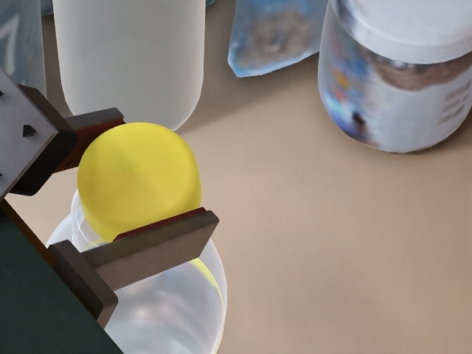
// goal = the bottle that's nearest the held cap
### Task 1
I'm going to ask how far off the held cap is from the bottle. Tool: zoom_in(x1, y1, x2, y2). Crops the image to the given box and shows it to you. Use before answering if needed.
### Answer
zoom_in(0, 90, 250, 340)
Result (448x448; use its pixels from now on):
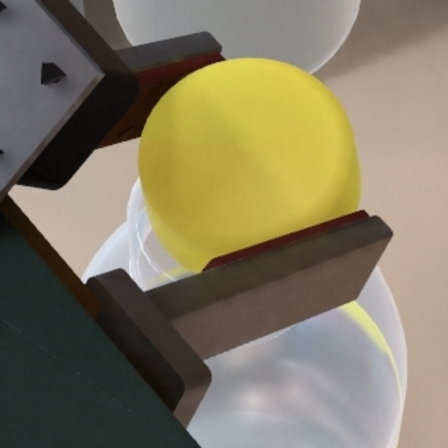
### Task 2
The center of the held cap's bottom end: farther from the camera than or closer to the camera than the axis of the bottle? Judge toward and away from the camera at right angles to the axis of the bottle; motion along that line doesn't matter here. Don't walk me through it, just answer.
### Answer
farther
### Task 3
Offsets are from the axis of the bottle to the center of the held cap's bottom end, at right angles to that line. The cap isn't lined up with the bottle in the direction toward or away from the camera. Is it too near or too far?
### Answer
Too far
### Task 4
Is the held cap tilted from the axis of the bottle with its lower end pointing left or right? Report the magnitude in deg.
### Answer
4° right
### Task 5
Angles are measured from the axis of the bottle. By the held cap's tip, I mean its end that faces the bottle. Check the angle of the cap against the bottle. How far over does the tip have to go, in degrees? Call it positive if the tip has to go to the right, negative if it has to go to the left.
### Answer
-4°
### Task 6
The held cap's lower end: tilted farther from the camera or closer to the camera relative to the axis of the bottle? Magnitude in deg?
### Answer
3° farther
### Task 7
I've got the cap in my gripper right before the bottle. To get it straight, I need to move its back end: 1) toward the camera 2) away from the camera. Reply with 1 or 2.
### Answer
2
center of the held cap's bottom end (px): (253, 189)
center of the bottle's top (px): (225, 215)
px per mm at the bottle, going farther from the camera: 4.7
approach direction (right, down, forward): [-0.04, 0.51, 0.86]
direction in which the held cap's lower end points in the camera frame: [0.04, 0.46, 0.89]
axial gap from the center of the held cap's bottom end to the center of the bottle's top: 3.0 mm
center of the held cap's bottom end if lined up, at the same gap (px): (225, 207)
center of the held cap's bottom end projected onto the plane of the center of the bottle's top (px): (253, 197)
